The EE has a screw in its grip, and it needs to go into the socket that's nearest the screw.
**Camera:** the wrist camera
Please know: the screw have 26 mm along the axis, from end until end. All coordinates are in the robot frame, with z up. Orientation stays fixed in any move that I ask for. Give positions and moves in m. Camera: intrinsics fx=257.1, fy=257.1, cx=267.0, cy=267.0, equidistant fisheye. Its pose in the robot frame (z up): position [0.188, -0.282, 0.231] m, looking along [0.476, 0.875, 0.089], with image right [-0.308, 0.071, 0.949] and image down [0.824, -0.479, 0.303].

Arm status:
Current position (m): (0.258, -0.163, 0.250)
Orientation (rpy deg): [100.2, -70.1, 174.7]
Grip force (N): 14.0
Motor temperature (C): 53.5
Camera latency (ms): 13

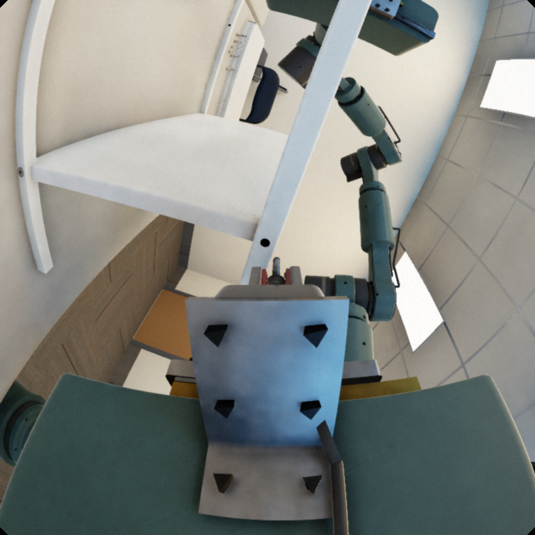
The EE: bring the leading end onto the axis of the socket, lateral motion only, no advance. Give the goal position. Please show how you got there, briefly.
Now at (0.258, -0.163, 0.250)
Move by (-0.005, -0.001, -0.010)
x: 0.258 - 0.005 = 0.253
y: -0.163 - 0.001 = -0.164
z: 0.250 - 0.010 = 0.240
Answer: (0.253, -0.164, 0.240)
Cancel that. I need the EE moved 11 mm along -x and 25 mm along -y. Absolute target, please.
(0.247, -0.188, 0.250)
